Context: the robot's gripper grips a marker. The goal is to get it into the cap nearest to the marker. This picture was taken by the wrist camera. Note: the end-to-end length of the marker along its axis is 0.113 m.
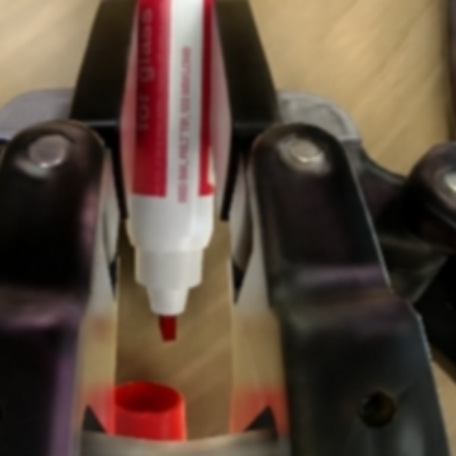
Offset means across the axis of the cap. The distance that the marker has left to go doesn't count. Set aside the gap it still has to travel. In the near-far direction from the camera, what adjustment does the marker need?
Move it nearer the camera.
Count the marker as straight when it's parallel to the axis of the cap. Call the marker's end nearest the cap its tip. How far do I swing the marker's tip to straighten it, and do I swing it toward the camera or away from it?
3°, toward the camera
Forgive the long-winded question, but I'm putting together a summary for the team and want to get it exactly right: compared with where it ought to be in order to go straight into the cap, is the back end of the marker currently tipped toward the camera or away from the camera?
Toward
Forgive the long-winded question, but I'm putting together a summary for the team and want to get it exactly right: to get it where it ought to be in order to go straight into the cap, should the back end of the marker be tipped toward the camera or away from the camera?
Away
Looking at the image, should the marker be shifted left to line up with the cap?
Yes
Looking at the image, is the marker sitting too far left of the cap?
No
